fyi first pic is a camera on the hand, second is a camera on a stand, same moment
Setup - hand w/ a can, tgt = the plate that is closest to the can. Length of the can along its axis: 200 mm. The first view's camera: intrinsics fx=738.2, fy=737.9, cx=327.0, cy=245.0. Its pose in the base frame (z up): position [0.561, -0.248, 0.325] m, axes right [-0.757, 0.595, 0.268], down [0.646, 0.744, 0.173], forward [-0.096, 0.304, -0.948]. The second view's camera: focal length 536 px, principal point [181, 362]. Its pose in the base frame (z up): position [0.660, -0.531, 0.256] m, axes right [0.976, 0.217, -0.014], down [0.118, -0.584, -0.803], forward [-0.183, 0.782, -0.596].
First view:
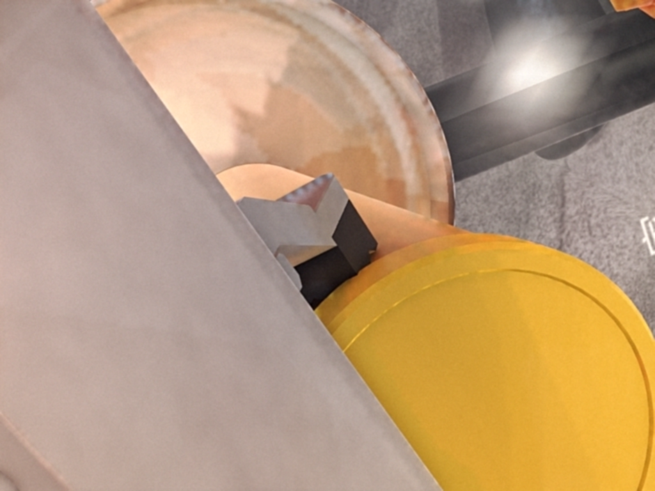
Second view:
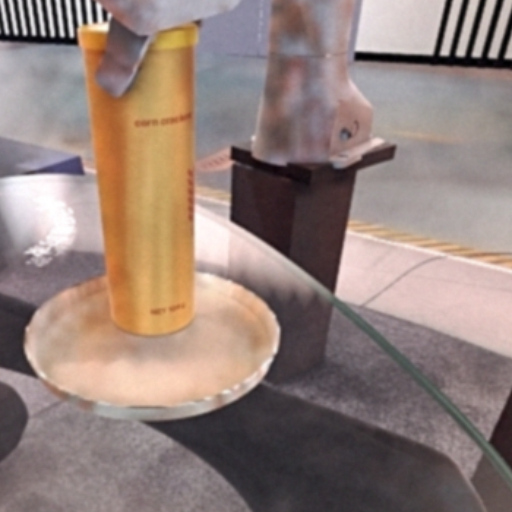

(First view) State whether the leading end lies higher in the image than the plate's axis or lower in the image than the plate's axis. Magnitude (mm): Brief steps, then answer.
Leading end at [256, 245], plate at [230, 222]
Gap along the axis ≈ 1.0 mm
Pushed straight in, it lands at [256, 244]
Its miss has a component of 23.0 px toward the bottom of the picture
Scale that way ≈ 2.39 px/mm
Offset = 23.0 / 2.39 = 9.6 mm
Answer: 9.6 mm lower

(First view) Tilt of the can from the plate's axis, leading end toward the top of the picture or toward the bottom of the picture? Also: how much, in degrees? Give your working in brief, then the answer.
Leading end at [256, 245]
50 mm back along its center line: [282, 269]
If it were straight, that would be at [281, 269]
The difference has a component of 0.2 px toward the bottom of the picture
At about 2.79 px/mm, that's 0.2 / 2.79 = 0.1 mm
Its rear end leans asin(0.1 / 50) = 0° that way
Answer: 0 degrees

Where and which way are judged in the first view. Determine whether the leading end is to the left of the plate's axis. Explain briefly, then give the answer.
Leading end at [256, 245], plate at [230, 222]
Gap along the axis ≈ 1.0 mm
Pushed straight in, it lands at [256, 244]
Its miss has a component of 25.0 px right
Scale that way ≈ 2.41 px/mm
Offset = 25.0 / 2.41 = 10.4 mm
Answer: No

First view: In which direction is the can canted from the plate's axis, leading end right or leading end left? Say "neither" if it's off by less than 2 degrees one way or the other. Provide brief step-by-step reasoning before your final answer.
Leading end at [256, 245]
50 mm back along its center line: [282, 269]
If it were straight, that would be at [281, 269]
The difference has a component of 0.7 px right
At about 2.8 px/mm, that's 0.7 / 2.8 = 0.2 mm
Its rear end leans asin(0.2 / 50) = 0° that way
Answer: neither

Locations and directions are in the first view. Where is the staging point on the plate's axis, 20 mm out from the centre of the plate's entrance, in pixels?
[238, 230]

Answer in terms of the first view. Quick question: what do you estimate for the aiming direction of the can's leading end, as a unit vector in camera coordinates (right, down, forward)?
[-0.27, -0.17, 0.95]

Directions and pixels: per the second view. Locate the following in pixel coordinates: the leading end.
[153, 314]

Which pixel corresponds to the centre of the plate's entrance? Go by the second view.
[151, 325]

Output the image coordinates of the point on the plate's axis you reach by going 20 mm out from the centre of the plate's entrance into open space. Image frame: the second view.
[150, 303]

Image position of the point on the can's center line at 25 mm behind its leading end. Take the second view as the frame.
[152, 287]

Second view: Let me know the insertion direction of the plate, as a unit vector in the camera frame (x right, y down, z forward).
[0.01, 0.80, 0.60]

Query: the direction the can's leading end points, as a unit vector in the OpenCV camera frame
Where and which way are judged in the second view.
[0.02, 0.81, 0.59]

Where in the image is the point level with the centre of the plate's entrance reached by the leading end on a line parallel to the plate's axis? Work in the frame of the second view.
[153, 315]
